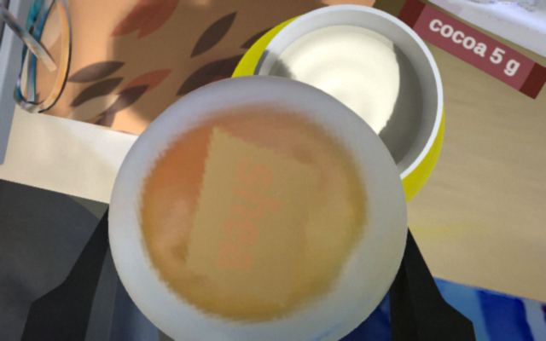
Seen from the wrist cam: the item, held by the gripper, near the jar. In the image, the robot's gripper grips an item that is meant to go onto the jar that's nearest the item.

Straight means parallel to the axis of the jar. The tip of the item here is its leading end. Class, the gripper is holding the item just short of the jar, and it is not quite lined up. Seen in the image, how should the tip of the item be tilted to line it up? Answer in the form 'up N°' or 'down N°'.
down 11°

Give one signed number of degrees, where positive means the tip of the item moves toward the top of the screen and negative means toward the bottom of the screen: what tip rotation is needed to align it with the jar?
-11

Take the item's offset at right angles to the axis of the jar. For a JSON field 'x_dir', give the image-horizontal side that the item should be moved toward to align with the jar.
right

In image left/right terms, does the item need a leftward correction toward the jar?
No

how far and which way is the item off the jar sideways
23.6 mm left

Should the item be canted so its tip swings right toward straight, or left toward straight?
Right

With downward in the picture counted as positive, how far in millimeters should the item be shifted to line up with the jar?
-30.2 mm

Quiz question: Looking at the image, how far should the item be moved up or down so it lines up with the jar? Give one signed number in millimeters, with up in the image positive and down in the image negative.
+30.2 mm

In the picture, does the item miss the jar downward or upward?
It misses downward in the picture.
